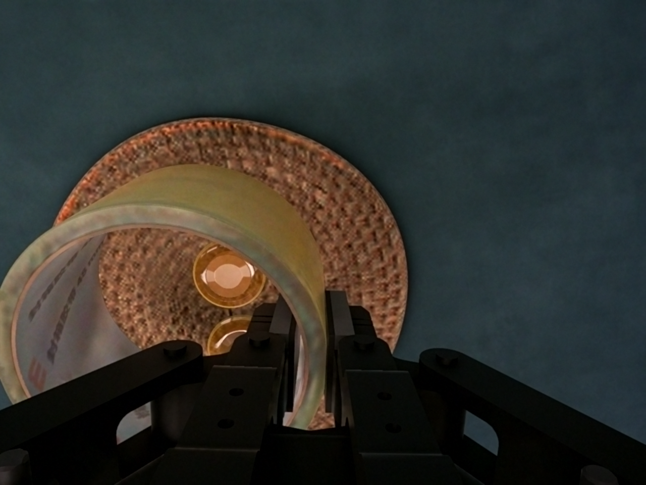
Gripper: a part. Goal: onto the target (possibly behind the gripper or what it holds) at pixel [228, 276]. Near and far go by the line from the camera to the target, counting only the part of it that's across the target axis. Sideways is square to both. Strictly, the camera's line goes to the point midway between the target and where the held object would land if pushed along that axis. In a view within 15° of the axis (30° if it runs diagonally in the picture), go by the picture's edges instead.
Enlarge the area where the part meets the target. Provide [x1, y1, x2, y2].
[10, 100, 380, 470]
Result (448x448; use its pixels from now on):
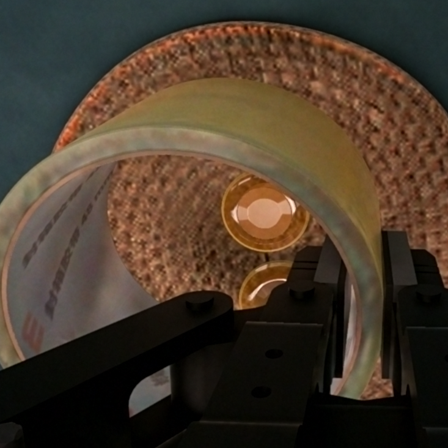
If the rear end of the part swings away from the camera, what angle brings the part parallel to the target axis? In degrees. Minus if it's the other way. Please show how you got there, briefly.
If it were straight, the part would be seen about 22° from end-on
It's seen about 27° from end-on
Its rear end leans 27 - 22 = 5° farther from the camera, so its leading end points closer to the camera
=> -5
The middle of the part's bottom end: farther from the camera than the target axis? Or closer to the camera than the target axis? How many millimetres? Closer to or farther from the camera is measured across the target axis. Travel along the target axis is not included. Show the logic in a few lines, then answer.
Leading end at [235, 222], target at [264, 213]
Gap along the axis ≈ 19.0 mm
Pushed straight on, it lands at [246, 203]
Its miss has a component of 1.1 px closer to the camera
Scale that way ≈ 2.79 px/mm
Offset = 1.1 / 2.79 = 0.4 mm
=> 0.4 mm closer
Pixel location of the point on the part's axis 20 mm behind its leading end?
[219, 252]
